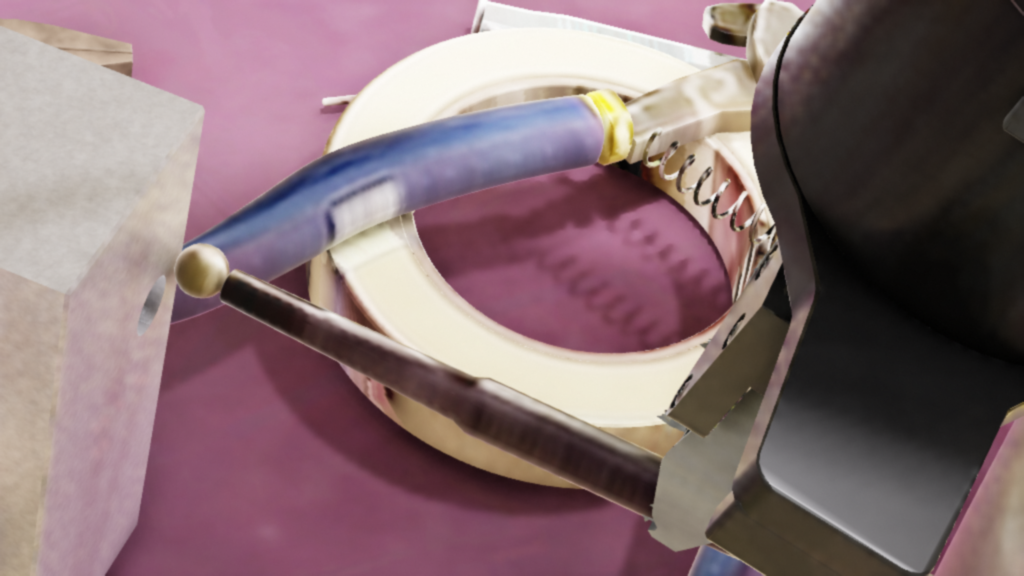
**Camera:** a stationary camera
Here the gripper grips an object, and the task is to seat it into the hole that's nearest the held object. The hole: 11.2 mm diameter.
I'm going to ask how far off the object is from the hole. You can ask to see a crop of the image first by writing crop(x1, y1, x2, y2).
crop(50, 100, 350, 400)
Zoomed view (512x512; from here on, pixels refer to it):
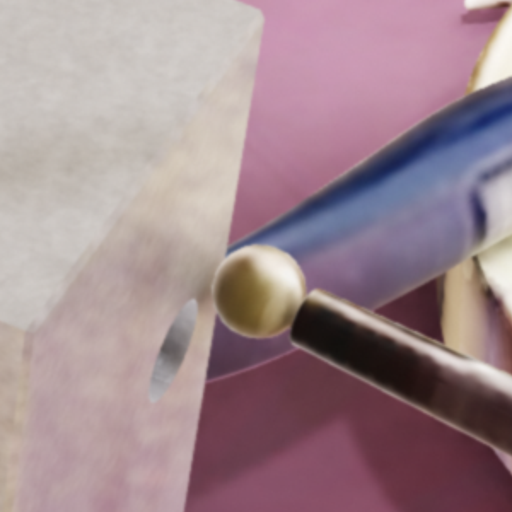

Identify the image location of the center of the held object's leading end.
(218, 272)

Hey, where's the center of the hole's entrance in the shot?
(173, 351)

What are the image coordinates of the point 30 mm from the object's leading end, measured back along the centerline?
(480, 396)

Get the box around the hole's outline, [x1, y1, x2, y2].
[148, 299, 197, 402]

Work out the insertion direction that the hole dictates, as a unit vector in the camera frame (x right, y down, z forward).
[-0.92, -0.37, 0.11]

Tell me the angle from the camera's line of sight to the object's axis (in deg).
76°

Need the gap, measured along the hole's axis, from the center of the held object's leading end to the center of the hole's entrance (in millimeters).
0 mm

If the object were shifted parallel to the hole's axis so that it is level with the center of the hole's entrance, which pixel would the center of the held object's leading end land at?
(216, 271)

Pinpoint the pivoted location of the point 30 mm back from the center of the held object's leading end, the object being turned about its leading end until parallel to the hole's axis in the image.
(488, 380)

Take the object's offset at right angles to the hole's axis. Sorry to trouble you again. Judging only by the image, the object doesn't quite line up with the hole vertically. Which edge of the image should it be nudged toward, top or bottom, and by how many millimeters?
Bottom, 9 mm

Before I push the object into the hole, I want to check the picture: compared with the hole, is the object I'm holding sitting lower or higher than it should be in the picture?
higher

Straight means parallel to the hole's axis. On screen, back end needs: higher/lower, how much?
Higher, 3°

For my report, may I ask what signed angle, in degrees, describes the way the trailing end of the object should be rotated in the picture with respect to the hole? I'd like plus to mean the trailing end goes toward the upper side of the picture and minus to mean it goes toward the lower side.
+3°

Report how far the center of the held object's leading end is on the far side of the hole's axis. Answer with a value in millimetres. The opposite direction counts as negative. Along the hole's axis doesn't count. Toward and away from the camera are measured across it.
4

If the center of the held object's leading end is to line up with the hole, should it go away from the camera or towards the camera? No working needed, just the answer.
Towards
